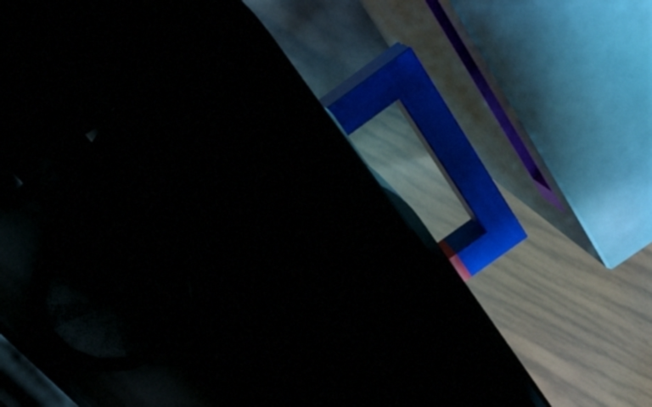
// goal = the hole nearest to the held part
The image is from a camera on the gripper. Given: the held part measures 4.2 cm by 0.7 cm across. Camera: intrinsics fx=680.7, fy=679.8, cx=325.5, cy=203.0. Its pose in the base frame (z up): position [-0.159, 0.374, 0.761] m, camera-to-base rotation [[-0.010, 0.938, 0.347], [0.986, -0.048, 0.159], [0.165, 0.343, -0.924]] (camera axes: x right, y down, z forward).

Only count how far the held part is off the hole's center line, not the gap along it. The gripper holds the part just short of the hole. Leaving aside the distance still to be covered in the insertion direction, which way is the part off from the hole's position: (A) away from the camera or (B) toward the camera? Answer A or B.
B

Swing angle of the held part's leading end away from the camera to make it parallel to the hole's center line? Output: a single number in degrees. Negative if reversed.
-1

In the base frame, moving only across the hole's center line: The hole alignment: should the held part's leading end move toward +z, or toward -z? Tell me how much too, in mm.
4.9 mm -z

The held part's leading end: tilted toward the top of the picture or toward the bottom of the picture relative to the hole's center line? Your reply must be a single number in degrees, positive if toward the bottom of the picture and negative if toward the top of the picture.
0

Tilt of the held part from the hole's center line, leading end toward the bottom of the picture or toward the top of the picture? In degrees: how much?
0 degrees

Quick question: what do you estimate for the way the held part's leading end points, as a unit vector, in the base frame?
[-0.58, 0.82, -0.02]

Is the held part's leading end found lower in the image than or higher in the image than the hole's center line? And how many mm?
4.7 mm lower

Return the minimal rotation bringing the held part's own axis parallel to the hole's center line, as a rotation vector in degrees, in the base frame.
[1, 1, 0]

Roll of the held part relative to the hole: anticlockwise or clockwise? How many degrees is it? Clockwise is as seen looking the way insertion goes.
2 degrees clockwise
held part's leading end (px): x=465, y=143
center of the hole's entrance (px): x=487, y=94
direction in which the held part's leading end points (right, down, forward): [0.81, -0.59, -0.05]
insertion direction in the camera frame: [0.81, -0.58, -0.07]
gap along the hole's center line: 8.6 mm
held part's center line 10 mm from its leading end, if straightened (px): x=418, y=176
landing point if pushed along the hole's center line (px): x=506, y=113
